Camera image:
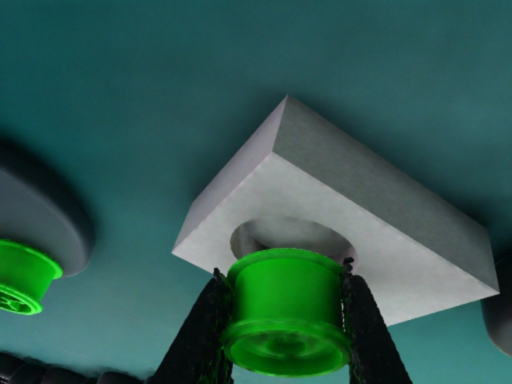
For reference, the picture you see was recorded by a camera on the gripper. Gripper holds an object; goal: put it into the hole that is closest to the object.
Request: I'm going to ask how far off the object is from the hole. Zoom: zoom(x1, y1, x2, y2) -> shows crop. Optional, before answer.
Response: zoom(200, 174, 410, 384)
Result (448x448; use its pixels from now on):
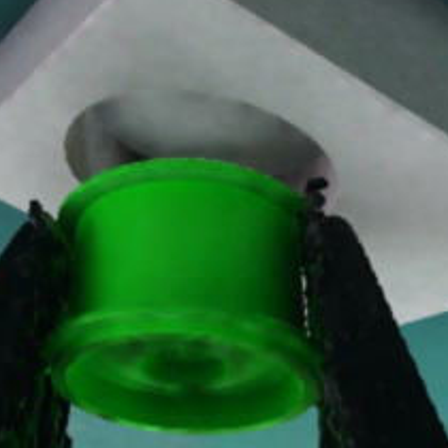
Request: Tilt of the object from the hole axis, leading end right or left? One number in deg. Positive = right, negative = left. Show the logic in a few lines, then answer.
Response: Leading end at (186, 223)
20 mm back along its center line: (183, 374)
If it were straight, that would be at (158, 373)
The difference has a component of 24.8 px right
At about 8.59 px/mm, that's 24.8 / 8.59 = 2.9 mm
Its back end leans asin(2.9 / 20) = 8° that way, so its leading end points left
=> -8
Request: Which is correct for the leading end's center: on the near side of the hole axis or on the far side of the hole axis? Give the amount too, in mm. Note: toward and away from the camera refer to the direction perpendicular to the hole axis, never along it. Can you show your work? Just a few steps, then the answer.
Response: Leading end at (186, 223), hole at (197, 175)
Gap along the axis ≈ 7.8 mm
Pushed straight in, it lands at (196, 174)
Its miss has a component of 0.9 px to the near side
Scale that way ≈ 3.8 px/mm
Offset = 0.9 / 3.8 = 0.2 mm
=> Near side, 0.2 mm
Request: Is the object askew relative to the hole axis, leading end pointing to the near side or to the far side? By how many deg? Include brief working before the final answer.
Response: Leading end at (186, 223)
20 mm back along its center line: (183, 374)
If it were straight, that would be at (158, 373)
The difference has a component of 2.5 px to the near side
At about 2.95 px/mm, that's 2.5 / 2.95 = 0.8 mm
Its back end leans asin(0.8 / 20) = 2° that way, so its leading end points to the far side
=> Far side, 2 degrees
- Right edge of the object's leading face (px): (315, 234)
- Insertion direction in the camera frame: [0.22, -0.74, 0.63]
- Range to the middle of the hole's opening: 11.9 cm
